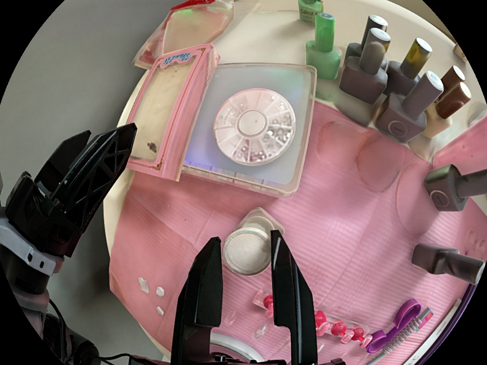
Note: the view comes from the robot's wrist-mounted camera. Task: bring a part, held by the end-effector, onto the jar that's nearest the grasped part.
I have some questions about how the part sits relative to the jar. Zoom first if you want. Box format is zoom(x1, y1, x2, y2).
zoom(190, 200, 300, 310)
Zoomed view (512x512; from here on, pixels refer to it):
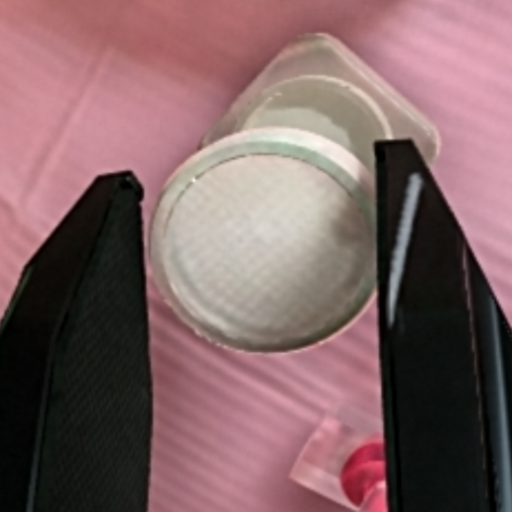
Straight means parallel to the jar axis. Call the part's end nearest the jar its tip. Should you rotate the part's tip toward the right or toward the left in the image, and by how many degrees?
Toward the right, 5°
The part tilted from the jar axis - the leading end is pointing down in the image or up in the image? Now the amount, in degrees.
Up, 2 deg
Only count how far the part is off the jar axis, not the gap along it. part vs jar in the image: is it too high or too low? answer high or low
low
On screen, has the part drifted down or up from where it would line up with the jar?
Down
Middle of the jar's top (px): (306, 157)
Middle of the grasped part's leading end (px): (272, 237)
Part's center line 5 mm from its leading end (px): (266, 248)
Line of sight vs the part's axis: 19 deg
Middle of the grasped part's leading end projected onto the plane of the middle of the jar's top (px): (303, 207)
